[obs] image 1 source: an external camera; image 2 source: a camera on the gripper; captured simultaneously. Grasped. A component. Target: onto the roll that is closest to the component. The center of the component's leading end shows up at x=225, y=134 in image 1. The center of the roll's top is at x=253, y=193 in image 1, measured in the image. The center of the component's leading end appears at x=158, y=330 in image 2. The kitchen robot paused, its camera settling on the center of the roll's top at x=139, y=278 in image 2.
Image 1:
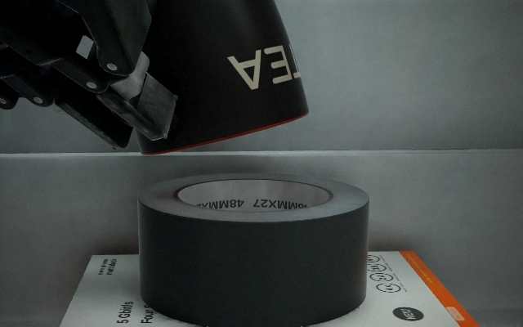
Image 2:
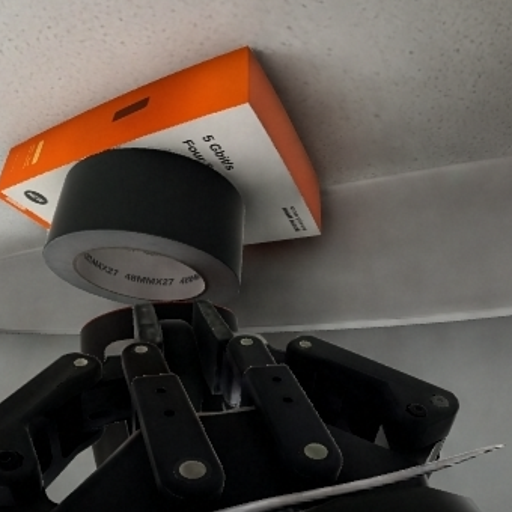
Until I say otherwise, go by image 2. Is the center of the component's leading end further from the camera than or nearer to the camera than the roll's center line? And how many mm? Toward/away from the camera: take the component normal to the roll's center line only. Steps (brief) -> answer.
Image 2: leading end at x=158, y=330, roll at x=139, y=278
Image 1: leading end at x=225, y=134, roll at x=253, y=193
Let g be the gap along the axis, d the offset away from image 2's camera, and s the offset to the right in image 2
s ≈ 16.1 mm
In image 2 it looks 26.5 mm out along the axis: 0.94 g + 0.35 d - 0.01 s = 26.5
In image 1 it looks -14.2 mm across the axis (right is positive): 0.56 d - 0.83 s = -14.2
Solving: g = 28.9 mm, d = -1.5 mm
=> 1.5 mm nearer
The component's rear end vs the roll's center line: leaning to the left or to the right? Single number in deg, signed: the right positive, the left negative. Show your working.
Leading end at x=158, y=330
10 mm back along its center line: x=160, y=347
If it were straight, that would be at x=155, y=347
The difference has a component of 4.3 px to the right
At about 1.8 px/mm, that's 4.3 / 1.8 = 2.4 mm
Its rear end leans asin(2.4 / 10) = 14° that way, so its leading end points to the left
=> 14
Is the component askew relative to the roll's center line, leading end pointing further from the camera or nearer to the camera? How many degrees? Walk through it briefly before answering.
If it were straight, the component would be seen about 76° from end-on
It's seen about 72° from end-on
Its rear end leans 76 - 72 = 4° nearer to the camera, so its leading end points further from the camera
=> 4° further
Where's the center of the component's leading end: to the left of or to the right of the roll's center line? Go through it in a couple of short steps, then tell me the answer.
Leading end at x=158, y=330, roll at x=139, y=278
Gap along the axis ≈ 29.1 mm
Pushed straight on, it lands at x=166, y=282
Its miss has a component of 27.4 px to the right
Scale that way ≈ 1.71 px/mm
Offset = 27.4 / 1.71 = 16.0 mm
=> Right
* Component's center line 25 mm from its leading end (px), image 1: x=213, y=86
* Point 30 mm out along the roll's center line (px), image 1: x=253, y=135
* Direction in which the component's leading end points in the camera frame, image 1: [0.24, 0.97, 0.10]
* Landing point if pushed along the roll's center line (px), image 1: x=226, y=190
